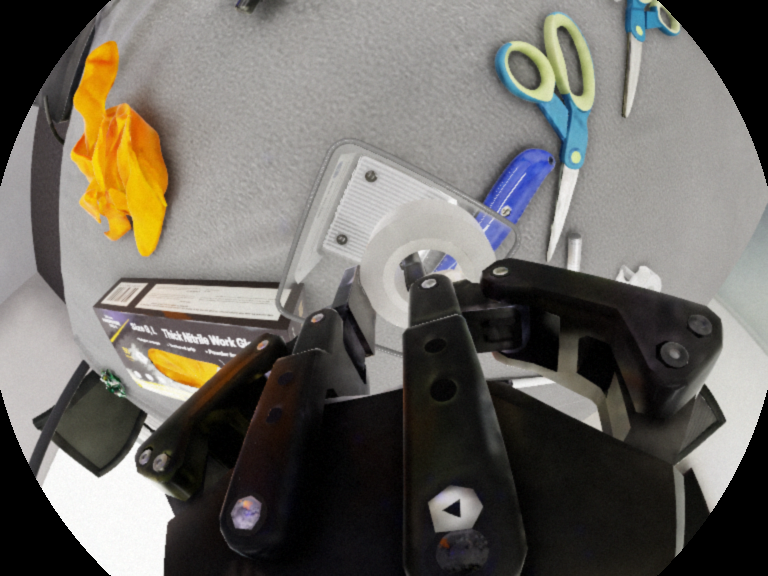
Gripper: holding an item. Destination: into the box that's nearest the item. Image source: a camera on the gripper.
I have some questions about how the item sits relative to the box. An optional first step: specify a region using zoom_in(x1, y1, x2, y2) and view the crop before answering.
zoom_in(190, 30, 650, 490)
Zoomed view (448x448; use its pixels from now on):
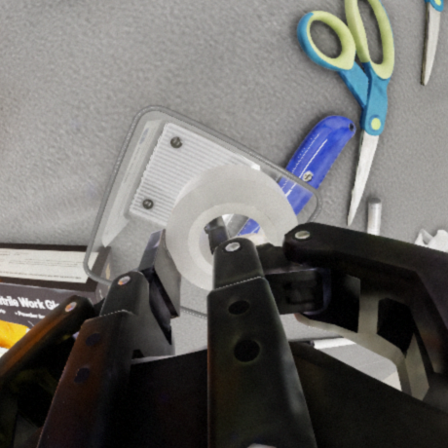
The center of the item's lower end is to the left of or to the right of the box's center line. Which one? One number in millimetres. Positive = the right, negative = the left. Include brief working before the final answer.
Leading end at (231, 222), box at (197, 238)
Gap along the axis ≈ 5.3 mm
Pushed straight in, it lands at (230, 217)
Its miss has a component of 36.1 px to the right
Scale that way ≈ 2.08 px/mm
Offset = 36.1 / 2.08 = 17.4 mm
Answer: 17.4
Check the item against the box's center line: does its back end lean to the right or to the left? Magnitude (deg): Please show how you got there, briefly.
Leading end at (231, 222)
10 mm back along its center line: (232, 233)
If it were straight, that would be at (235, 232)
The difference has a component of 3.0 px to the left
At about 2.34 px/mm, that's 3.0 / 2.34 = 1.3 mm
Its back end leans asin(1.3 / 10) = 7° that way, so its leading end points to the right
Answer: 7° left
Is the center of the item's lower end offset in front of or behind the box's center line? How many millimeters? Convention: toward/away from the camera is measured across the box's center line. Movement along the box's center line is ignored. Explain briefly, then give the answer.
Leading end at (231, 222), box at (197, 238)
Gap along the axis ≈ 5.3 mm
Pushed straight in, it lands at (230, 217)
Its miss has a component of 15.0 px toward the viewer
Scale that way ≈ 1.83 px/mm
Offset = 15.0 / 1.83 = 8.2 mm
Answer: 8.2 mm in front
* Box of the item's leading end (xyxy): [172, 164, 290, 269]
